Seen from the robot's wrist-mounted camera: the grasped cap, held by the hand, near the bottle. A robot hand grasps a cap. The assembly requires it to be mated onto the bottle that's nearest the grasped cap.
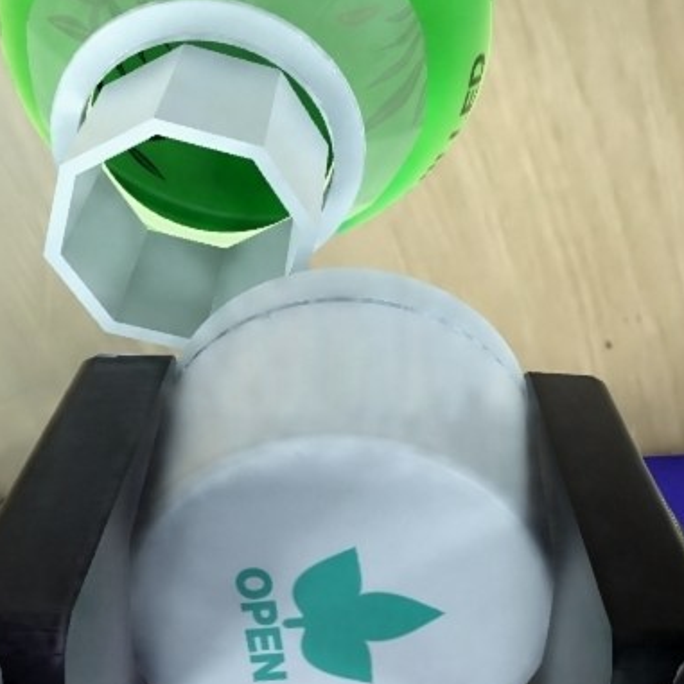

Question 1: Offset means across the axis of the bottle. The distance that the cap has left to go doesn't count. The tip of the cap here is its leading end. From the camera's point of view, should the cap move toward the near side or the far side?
Toward the near side.

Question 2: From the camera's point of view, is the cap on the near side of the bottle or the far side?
The far side.

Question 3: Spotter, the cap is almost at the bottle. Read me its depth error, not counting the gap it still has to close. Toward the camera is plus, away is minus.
-4.8 mm

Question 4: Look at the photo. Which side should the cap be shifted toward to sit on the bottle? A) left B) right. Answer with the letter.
A
